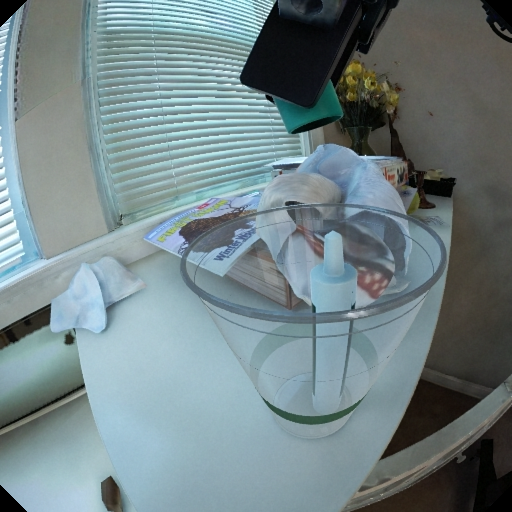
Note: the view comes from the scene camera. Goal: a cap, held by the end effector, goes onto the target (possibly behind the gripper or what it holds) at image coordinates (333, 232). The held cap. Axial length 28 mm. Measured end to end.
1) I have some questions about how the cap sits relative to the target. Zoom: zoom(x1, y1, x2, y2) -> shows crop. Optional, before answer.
zoom(200, 50, 410, 260)
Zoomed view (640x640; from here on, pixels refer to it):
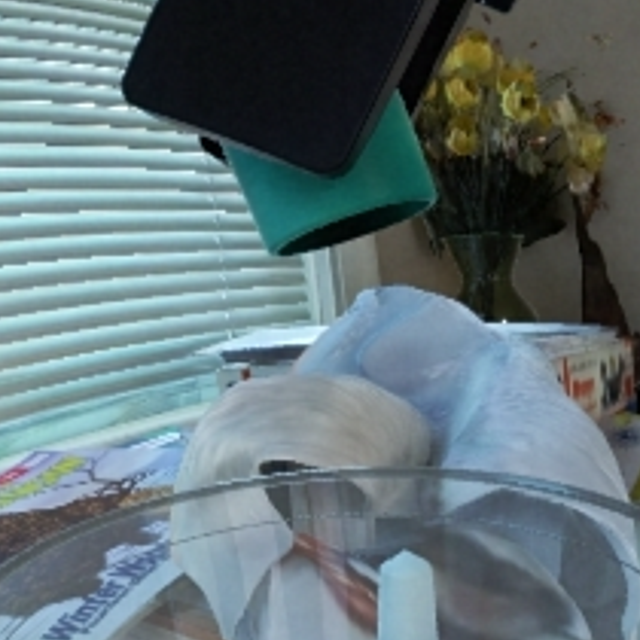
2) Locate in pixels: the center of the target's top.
(405, 555)
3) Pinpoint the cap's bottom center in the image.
(354, 230)
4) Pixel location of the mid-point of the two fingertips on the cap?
(261, 163)
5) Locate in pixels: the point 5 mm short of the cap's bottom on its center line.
(337, 186)
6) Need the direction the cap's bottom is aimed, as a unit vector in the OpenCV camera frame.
[0.32, 0.91, 0.25]
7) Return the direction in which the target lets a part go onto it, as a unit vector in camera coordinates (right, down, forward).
[0.14, 0.91, 0.40]
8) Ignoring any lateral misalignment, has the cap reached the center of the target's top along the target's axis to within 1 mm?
no
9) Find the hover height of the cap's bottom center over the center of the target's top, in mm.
35.9 mm
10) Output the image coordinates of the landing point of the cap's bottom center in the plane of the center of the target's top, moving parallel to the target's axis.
(382, 565)
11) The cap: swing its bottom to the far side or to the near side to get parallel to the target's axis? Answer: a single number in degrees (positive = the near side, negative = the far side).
-5
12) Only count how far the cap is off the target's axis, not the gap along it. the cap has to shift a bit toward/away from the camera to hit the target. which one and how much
away, 3.1 mm
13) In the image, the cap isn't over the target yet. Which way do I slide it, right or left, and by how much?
Right, 2.7 mm
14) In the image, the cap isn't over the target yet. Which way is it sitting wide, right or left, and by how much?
Left, 2.7 mm
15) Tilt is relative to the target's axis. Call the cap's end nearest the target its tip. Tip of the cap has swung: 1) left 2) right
2
